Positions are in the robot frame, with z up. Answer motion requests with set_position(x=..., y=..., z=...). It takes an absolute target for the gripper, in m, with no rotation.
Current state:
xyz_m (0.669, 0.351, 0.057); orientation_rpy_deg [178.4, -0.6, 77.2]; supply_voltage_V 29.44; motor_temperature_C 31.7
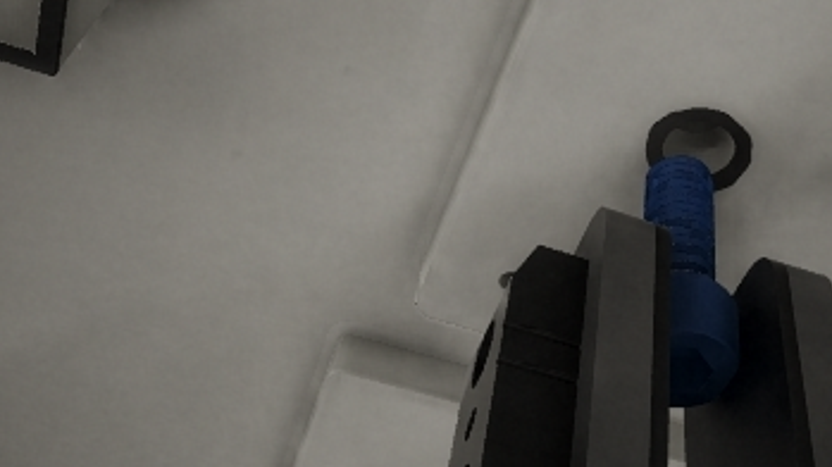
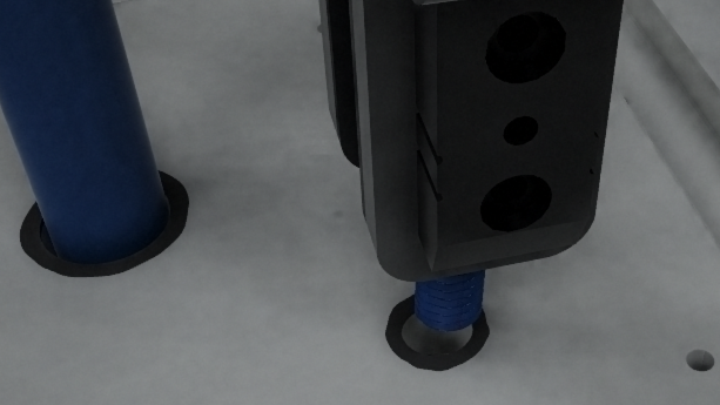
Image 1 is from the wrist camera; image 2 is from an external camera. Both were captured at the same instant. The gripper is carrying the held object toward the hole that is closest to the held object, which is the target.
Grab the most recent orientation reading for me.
[178.4, -0.6, 77.2]

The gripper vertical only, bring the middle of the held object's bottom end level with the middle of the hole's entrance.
set_position(x=0.669, y=0.351, z=0.051)
